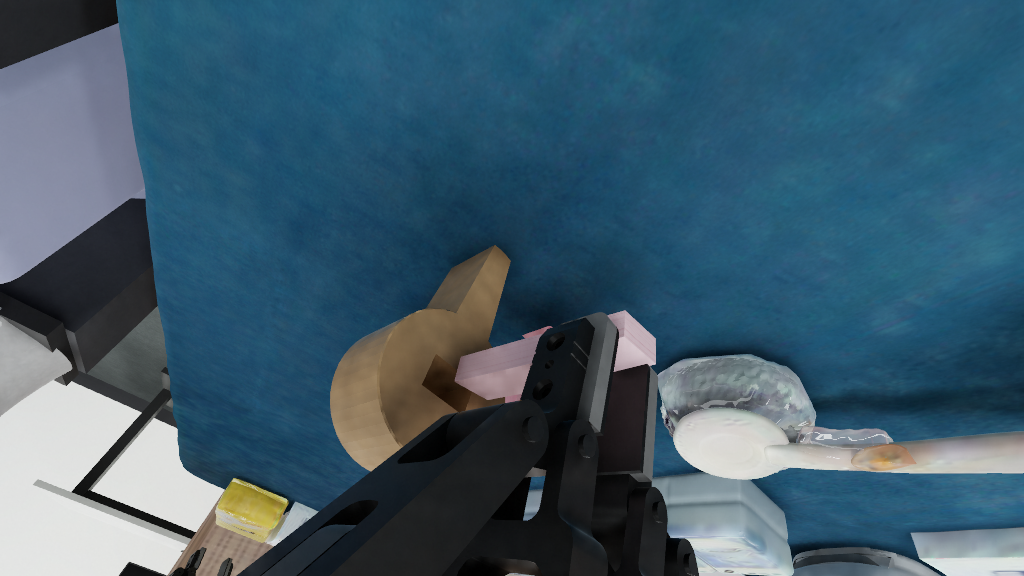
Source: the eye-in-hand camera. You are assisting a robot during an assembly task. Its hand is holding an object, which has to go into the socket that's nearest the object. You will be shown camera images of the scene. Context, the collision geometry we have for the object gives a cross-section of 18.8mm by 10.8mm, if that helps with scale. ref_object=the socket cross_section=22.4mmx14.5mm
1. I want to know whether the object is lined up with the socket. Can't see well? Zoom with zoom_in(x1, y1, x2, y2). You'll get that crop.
zoom_in(390, 330, 540, 480)
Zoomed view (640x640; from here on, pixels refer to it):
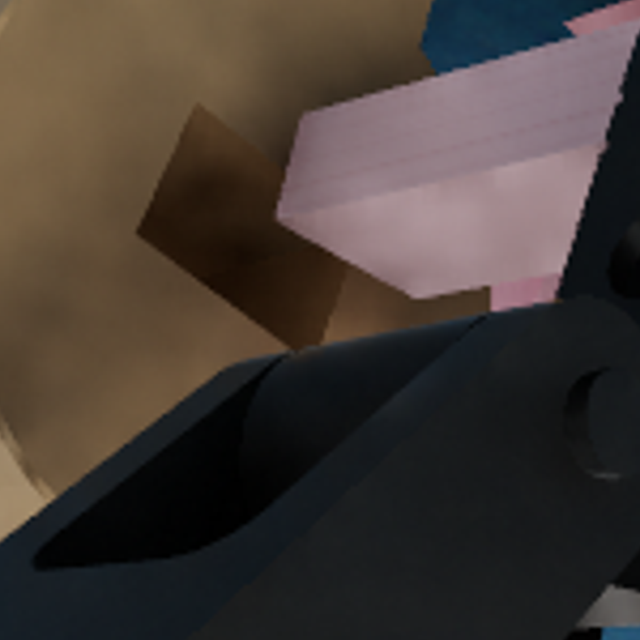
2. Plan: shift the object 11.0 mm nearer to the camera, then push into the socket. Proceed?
No. Swing the object's tail end 2° toward the top of the picture, pivoting on its leading end. Roll it 9° clockwise, as seen from its tail end. Then make that move, and guide it straight in.
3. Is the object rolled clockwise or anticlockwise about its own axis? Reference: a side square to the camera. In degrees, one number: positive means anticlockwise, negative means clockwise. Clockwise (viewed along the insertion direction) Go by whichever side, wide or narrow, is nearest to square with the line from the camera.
-33
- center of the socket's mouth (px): [254, 233]
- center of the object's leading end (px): [359, 207]
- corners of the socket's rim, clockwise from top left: [196, 101], [361, 232], [312, 365], [135, 233]
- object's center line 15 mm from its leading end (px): [471, 181]
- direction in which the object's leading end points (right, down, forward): [-0.73, 0.28, 0.62]
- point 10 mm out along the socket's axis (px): [325, 212]
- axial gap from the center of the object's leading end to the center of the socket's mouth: 2.8 mm
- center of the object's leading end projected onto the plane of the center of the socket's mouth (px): [340, 213]
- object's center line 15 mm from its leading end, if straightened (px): [469, 175]
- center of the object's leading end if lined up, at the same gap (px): [273, 227]
